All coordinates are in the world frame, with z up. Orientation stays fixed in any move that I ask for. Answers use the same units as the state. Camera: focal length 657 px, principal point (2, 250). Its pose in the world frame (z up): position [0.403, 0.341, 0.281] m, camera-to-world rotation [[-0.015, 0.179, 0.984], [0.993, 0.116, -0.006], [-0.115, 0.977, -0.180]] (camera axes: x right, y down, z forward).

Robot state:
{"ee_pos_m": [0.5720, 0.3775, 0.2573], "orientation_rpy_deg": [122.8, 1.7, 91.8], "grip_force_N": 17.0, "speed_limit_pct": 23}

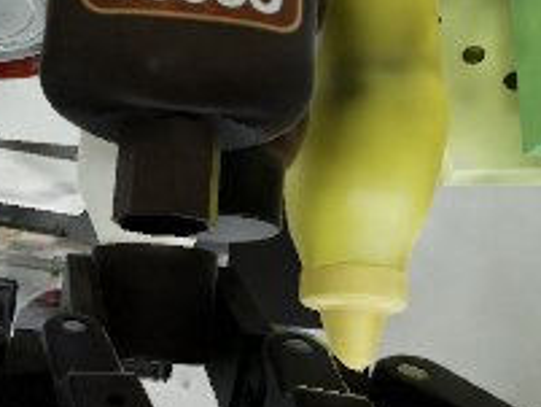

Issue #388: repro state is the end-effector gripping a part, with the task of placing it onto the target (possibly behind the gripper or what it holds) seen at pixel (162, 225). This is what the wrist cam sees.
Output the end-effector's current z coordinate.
0.2573 m

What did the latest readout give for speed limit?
23%

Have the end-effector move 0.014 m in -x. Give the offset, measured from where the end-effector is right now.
[-0.0140, 0.0000, 0.0000]
